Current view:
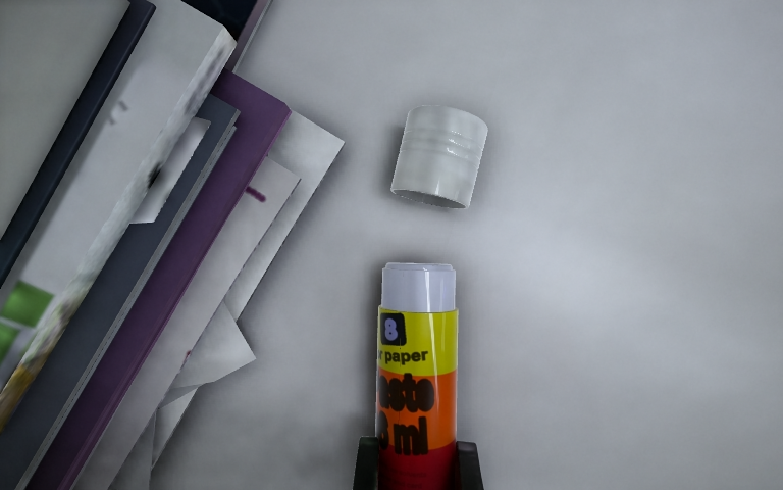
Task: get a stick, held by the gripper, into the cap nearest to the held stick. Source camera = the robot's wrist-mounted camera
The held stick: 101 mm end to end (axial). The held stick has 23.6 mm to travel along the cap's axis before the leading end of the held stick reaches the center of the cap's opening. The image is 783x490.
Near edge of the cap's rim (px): (430, 194)

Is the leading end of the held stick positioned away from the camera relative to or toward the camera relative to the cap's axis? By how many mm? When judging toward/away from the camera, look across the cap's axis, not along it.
Can't tell exactly from this view: somewhere between 7.0 mm toward and 5.0 mm away. A closer look or another angle would help.
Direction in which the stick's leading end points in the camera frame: [0.02, -1.00, 0.04]
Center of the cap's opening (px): (429, 199)
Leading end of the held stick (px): (418, 263)
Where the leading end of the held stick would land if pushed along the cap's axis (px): (433, 201)
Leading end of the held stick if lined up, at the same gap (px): (413, 262)

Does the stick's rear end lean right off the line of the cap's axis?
Yes

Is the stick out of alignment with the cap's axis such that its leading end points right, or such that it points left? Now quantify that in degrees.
12.4 degrees left

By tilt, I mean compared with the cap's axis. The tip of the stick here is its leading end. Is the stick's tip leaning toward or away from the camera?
It's leaning away from the camera.

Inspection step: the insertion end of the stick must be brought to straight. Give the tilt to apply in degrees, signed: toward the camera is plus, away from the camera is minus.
2.0°
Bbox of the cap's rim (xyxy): [393, 189, 466, 208]
